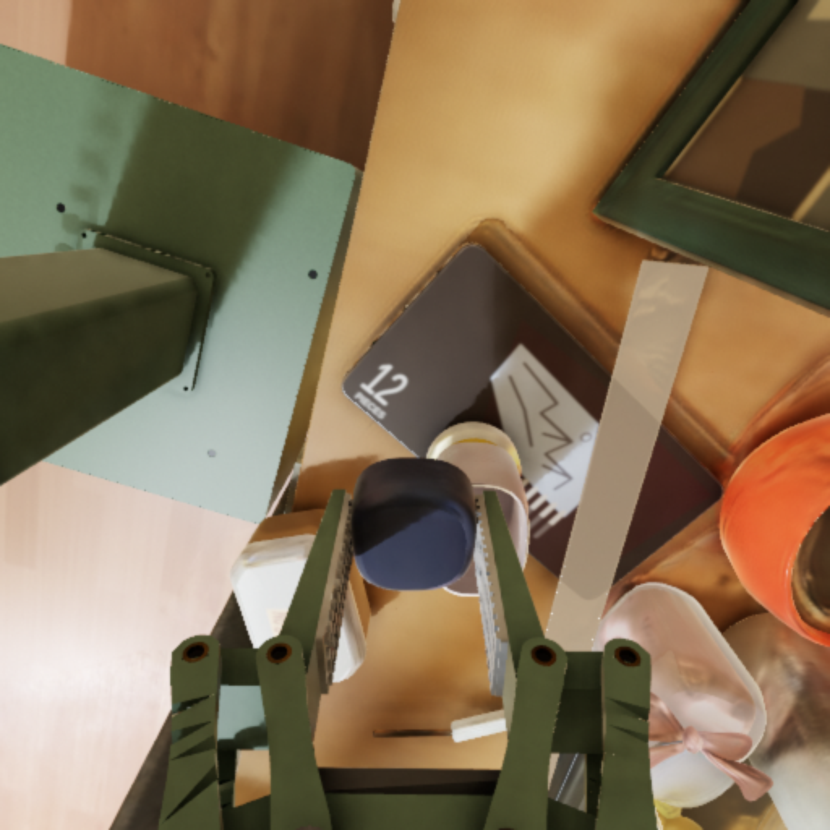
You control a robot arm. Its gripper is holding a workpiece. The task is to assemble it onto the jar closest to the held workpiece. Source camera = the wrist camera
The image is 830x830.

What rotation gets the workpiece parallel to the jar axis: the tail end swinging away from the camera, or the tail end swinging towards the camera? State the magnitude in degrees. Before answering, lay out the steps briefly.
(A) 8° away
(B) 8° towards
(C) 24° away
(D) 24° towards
Leading end at [414, 511]
10 mm back along its center line: [414, 533]
If it were straight, that would be at [413, 524]
The difference has a component of 9.8 px away from the camera
At about 2.43 px/mm, that's 9.8 / 2.43 = 4.0 mm
Its tail end leans asin(4.0 / 10) = 24° that way, so its leading end points towards the camera
Final answer: D
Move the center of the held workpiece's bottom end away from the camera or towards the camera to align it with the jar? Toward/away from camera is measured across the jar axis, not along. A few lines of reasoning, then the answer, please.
Leading end at [414, 511], jar at [480, 541]
Gap along the axis ≈ 17.7 mm
Pushed straight on, it lands at [415, 490]
Its miss has a component of 54.1 px towards the camera
Scale that way ≈ 2.15 px/mm
Offset = 54.1 / 2.15 = 25.2 mm
Final answer: away
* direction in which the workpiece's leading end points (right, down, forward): [-0.01, -0.68, 0.73]
